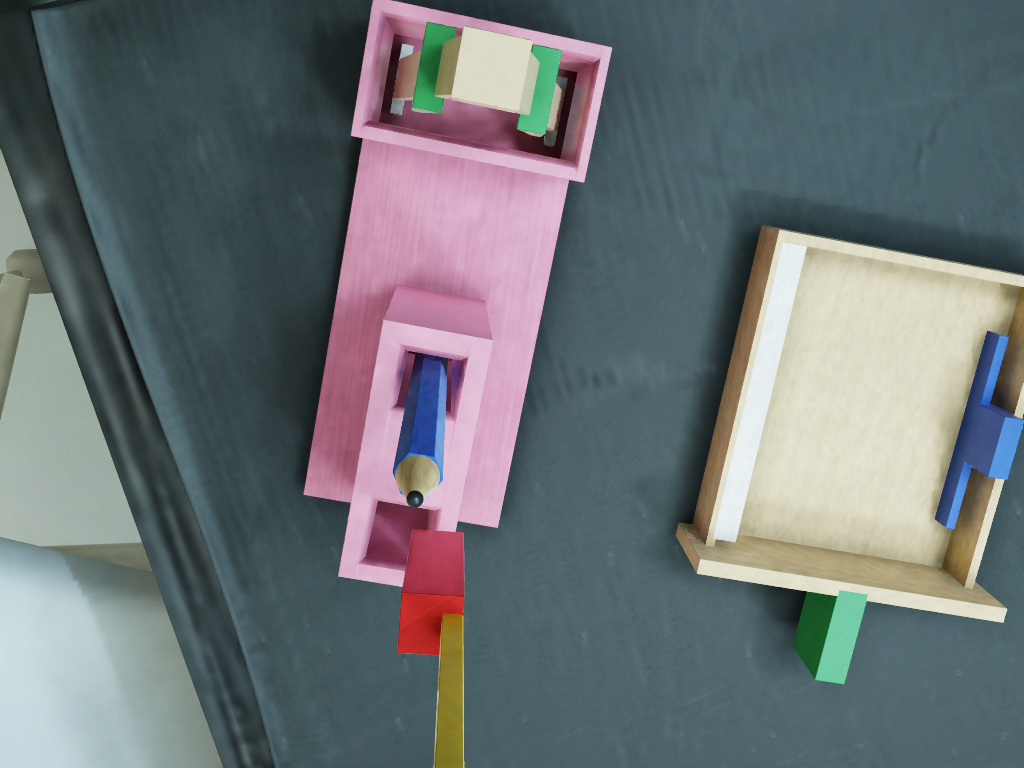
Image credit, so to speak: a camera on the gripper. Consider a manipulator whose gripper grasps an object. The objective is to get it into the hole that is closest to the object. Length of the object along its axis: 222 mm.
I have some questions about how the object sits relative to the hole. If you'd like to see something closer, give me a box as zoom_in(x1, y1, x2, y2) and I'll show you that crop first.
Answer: zoom_in(320, 410, 560, 650)
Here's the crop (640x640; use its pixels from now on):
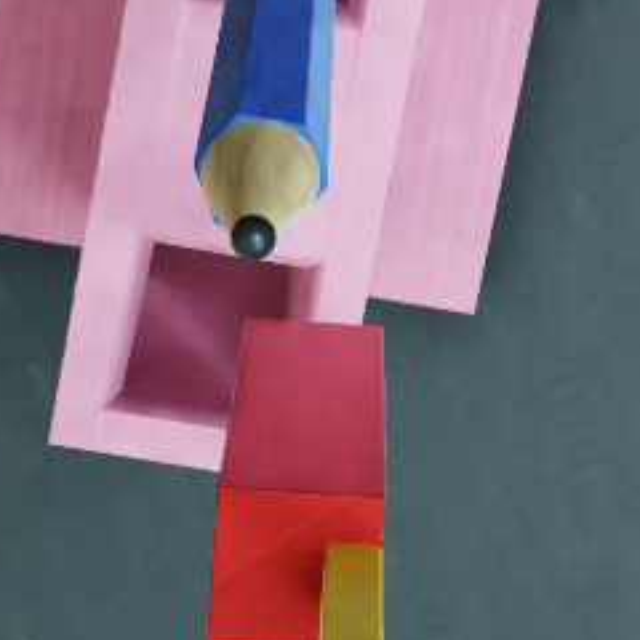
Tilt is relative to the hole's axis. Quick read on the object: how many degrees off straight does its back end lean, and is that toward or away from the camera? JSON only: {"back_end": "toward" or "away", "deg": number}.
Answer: {"back_end": "toward", "deg": 5}
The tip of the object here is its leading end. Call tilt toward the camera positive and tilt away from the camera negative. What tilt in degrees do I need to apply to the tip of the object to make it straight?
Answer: +5°
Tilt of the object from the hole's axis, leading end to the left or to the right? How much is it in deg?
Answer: Right, 1°
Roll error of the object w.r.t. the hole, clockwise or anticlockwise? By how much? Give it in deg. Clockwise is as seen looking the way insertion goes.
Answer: Anticlockwise, 6°
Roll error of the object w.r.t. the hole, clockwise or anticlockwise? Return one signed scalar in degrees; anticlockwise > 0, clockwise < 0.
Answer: 6
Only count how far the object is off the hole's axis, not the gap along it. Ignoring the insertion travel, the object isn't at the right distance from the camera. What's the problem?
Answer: It's too close to the camera.
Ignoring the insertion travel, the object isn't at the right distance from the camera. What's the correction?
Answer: Move it farther from the camera.
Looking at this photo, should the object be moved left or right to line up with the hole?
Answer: It should be moved left.
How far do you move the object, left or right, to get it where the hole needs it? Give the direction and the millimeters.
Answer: 11.5 mm left
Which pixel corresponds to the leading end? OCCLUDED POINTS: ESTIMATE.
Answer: x=310, y=387
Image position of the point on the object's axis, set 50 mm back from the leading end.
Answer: x=298, y=536
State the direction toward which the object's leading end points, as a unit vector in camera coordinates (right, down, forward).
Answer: [-0.05, -0.12, 0.99]
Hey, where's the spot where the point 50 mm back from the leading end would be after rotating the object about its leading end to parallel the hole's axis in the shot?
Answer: x=300, y=585
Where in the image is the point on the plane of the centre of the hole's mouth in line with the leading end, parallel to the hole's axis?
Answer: x=314, y=304
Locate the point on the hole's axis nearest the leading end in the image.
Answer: x=201, y=420
